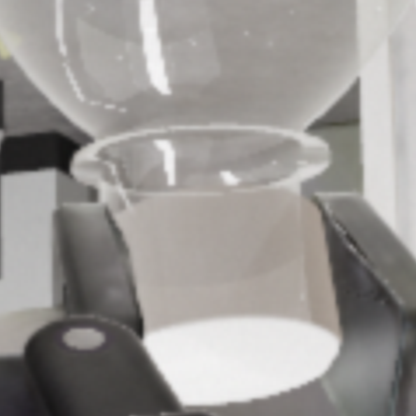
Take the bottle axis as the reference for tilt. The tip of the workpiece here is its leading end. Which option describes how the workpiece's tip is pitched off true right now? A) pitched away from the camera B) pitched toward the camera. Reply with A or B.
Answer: A

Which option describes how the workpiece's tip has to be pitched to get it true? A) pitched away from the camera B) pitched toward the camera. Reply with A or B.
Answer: B

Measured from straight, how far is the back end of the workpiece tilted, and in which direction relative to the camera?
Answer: 16°, toward the camera

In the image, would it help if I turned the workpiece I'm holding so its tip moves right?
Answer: Yes

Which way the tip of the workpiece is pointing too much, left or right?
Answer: It points too much to the left.

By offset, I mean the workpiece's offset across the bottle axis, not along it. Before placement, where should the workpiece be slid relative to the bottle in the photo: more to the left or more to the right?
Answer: It should be slid more to the left.

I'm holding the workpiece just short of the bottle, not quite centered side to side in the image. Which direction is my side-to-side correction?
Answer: Leftward.

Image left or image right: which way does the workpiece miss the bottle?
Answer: Image right
